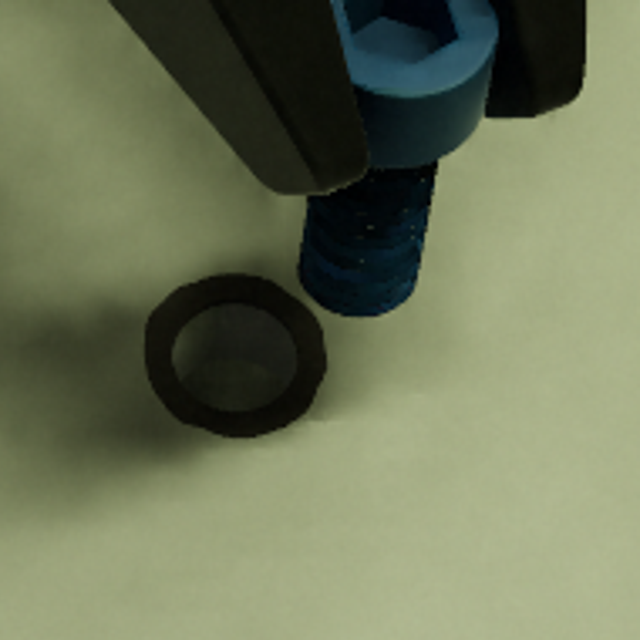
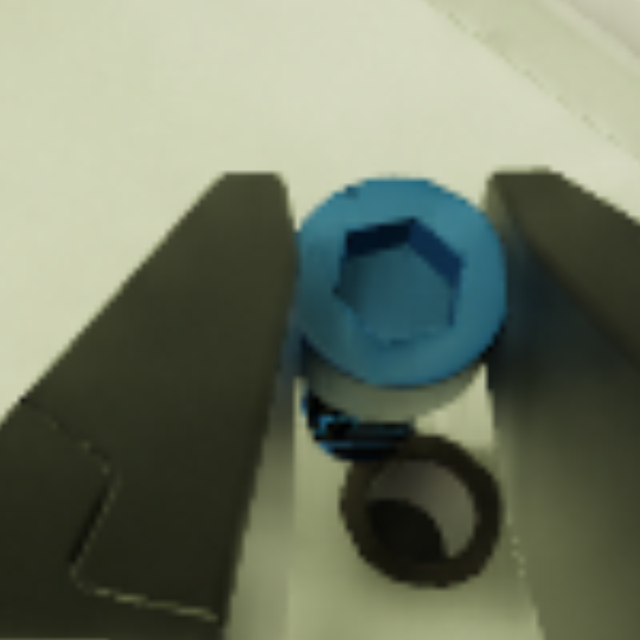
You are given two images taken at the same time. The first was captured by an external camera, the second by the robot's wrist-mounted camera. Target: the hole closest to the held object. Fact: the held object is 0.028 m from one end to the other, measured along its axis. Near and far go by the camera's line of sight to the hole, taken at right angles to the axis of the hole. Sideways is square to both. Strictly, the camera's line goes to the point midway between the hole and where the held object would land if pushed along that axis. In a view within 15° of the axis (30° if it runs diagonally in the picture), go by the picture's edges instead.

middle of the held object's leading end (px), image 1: (357, 273)
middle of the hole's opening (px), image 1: (235, 354)
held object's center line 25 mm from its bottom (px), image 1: (395, 48)
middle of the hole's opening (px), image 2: (422, 509)
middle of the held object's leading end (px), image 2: (359, 407)
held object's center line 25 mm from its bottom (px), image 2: (394, 295)
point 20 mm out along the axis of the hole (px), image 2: (493, 410)
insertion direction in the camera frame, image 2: [-0.16, 0.63, 0.76]
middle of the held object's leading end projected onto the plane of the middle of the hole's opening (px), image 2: (325, 467)
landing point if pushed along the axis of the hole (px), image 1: (350, 351)

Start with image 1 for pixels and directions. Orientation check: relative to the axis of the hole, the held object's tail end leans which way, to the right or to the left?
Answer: right

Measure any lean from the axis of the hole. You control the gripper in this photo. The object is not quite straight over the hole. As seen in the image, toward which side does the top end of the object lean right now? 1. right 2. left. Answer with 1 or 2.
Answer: 1

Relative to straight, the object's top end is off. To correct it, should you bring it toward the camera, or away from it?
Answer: toward

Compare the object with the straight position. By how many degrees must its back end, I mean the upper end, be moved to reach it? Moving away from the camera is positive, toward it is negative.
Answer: -10°

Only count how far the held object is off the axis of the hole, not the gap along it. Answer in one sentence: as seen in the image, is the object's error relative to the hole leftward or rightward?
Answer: Its error is rightward.

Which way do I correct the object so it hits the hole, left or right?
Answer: left

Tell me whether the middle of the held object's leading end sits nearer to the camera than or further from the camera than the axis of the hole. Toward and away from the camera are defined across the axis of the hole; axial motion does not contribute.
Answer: further

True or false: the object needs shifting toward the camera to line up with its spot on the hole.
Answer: True

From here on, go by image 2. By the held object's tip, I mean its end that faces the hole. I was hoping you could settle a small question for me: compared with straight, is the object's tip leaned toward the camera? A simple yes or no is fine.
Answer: No

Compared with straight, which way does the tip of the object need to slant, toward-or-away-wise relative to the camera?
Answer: Toward the camera
